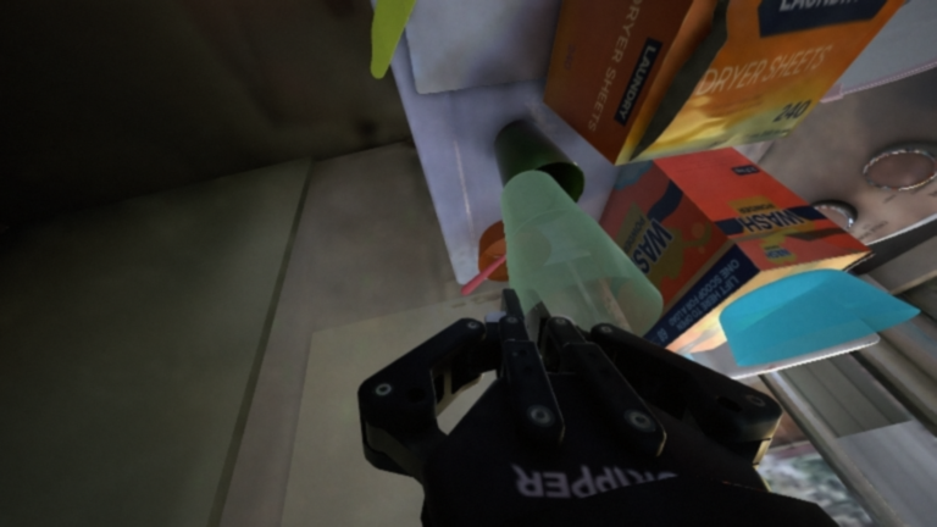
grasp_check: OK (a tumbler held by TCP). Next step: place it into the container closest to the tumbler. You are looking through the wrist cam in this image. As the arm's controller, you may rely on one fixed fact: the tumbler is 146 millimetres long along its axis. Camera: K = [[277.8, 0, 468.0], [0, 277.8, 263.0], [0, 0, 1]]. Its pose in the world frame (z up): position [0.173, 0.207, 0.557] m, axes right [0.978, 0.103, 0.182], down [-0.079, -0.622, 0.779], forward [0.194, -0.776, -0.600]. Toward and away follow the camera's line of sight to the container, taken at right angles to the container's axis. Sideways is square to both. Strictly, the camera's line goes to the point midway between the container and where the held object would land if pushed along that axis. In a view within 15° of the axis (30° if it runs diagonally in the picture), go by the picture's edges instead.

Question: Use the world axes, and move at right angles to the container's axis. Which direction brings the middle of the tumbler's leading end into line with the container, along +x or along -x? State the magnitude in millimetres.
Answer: 24 mm +x
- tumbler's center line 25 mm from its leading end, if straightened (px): [537, 214]
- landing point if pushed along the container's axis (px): [525, 191]
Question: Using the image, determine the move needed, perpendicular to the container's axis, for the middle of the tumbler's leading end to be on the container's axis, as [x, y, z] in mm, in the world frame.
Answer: [23.5, -6.8, 0.0]
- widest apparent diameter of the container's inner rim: 81 px
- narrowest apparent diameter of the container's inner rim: 53 px
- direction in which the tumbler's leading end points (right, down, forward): [-0.07, -0.67, 0.74]
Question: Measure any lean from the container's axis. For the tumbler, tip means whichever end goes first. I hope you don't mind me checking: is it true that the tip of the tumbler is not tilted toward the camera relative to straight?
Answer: Yes
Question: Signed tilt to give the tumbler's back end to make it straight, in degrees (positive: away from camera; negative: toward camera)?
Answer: +12°
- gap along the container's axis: 8 mm
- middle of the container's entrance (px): [546, 196]
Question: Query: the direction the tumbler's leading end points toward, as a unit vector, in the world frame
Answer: [0.13, -0.16, -0.98]
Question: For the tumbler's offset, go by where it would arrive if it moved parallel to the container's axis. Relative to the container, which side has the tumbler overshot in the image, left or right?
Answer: Left
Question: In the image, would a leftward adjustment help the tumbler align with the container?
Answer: No
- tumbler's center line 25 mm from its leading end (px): [534, 210]
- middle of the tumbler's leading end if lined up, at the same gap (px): [548, 201]
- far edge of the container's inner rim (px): [556, 218]
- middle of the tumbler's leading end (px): [528, 196]
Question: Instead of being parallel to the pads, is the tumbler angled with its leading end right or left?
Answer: left
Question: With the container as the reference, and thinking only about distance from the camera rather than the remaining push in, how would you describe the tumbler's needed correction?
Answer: Further from the camera
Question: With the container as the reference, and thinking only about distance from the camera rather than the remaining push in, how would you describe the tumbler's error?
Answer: Closer to the camera than the target
